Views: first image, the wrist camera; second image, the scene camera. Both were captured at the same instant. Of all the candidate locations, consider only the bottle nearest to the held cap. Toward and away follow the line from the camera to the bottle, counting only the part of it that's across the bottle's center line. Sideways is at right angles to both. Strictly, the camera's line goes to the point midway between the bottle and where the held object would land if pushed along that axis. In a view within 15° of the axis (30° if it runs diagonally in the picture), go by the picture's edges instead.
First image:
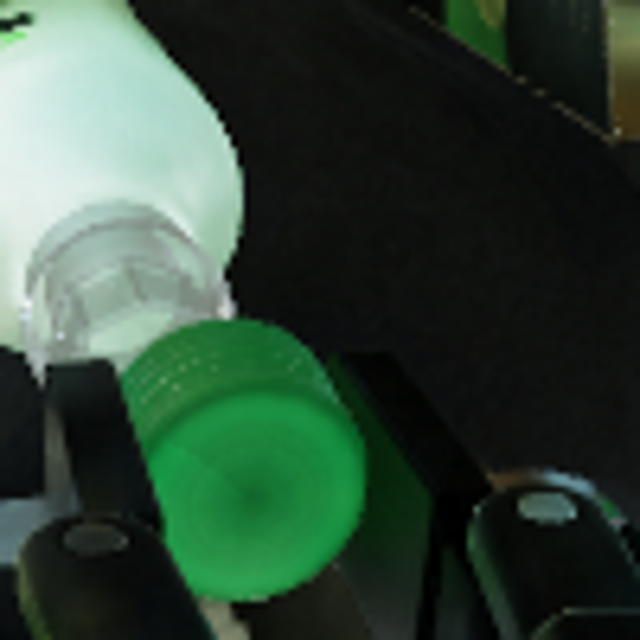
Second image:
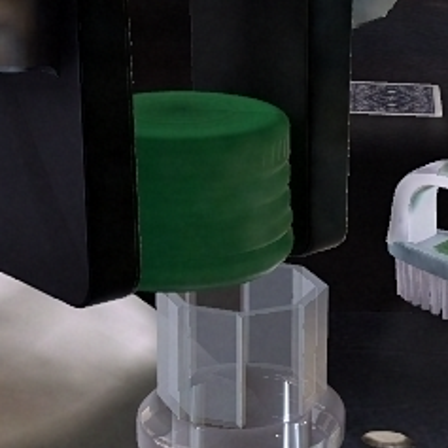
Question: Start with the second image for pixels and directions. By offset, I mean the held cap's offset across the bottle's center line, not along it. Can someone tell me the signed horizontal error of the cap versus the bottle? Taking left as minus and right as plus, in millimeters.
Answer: -7 mm
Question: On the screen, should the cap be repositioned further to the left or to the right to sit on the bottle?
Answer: It should be repositioned further to the right.
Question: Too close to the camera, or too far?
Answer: Too close.
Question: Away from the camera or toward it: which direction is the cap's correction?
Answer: Away from the camera.
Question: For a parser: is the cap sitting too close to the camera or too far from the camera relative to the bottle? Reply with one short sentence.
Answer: It is too close to the camera.
